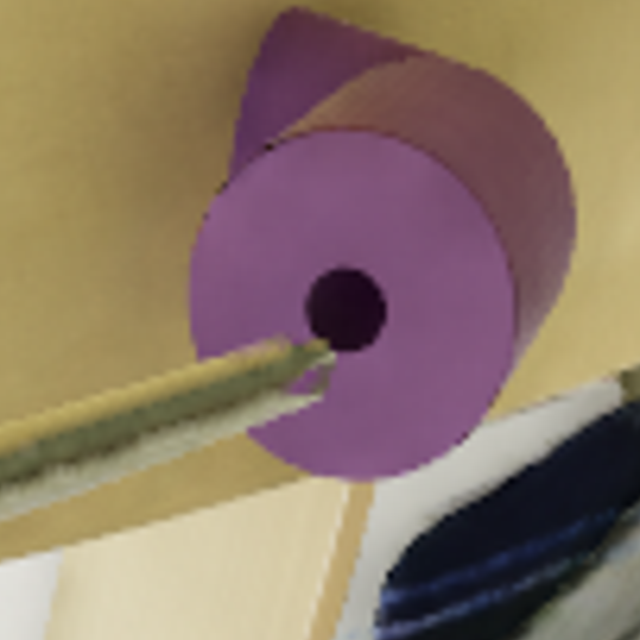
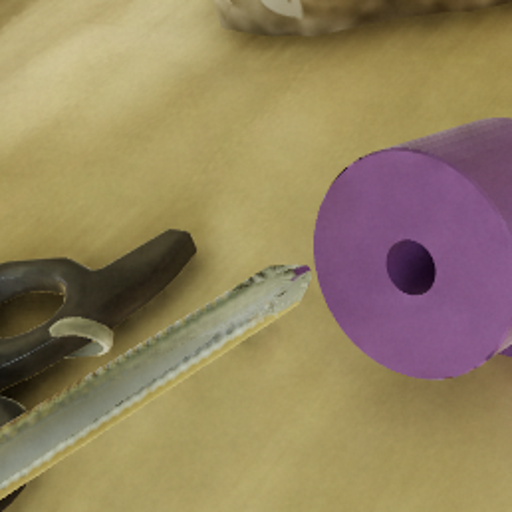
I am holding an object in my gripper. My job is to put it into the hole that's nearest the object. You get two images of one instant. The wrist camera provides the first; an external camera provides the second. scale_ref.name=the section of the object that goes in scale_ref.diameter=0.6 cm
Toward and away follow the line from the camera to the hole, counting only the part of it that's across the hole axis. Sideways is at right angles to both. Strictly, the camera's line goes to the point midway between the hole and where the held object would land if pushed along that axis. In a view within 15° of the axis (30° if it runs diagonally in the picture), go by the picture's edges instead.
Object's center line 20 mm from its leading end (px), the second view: [185, 347]
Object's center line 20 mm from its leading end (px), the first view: [196, 406]

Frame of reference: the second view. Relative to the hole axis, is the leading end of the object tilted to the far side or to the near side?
Near side

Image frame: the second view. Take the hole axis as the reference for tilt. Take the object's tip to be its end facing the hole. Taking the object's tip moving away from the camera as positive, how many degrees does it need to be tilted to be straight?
12°
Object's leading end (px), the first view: [325, 357]

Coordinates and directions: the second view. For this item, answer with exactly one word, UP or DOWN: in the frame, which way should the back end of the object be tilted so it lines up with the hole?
UP

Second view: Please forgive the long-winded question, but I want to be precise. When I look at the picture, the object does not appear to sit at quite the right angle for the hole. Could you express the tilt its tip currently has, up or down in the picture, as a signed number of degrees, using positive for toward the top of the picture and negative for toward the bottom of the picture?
+7°
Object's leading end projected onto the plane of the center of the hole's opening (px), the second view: [390, 235]
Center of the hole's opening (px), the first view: [346, 310]
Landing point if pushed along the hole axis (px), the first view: [392, 283]
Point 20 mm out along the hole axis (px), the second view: [325, 308]
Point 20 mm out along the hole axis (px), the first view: [272, 387]
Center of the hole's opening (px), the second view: [410, 267]
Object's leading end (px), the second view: [305, 271]
